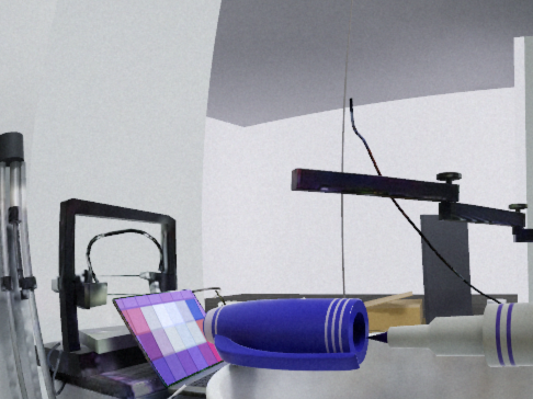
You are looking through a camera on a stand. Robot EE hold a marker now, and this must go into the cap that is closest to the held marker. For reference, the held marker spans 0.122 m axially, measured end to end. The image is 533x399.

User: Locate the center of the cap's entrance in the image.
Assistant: (359, 332)
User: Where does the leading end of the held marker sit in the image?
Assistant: (364, 337)
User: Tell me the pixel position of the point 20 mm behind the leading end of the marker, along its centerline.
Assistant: (433, 336)
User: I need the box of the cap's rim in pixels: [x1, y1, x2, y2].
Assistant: [352, 312, 365, 352]
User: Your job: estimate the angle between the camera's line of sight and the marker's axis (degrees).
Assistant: 63
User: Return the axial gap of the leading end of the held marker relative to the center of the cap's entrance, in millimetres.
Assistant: 2
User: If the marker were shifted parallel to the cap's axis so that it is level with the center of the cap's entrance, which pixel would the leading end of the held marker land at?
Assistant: (358, 337)
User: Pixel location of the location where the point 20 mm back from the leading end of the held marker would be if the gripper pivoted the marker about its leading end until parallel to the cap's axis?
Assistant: (436, 339)
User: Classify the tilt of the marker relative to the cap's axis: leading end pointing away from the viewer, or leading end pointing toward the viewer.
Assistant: away
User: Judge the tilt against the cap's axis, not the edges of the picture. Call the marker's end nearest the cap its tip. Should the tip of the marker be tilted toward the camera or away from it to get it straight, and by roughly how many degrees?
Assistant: Toward the camera, 8°
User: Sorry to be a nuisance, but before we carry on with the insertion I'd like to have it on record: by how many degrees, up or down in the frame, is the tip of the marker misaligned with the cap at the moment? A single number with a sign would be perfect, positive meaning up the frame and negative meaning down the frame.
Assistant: -2°
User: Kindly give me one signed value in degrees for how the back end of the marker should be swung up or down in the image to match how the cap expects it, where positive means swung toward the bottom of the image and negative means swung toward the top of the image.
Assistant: +2°
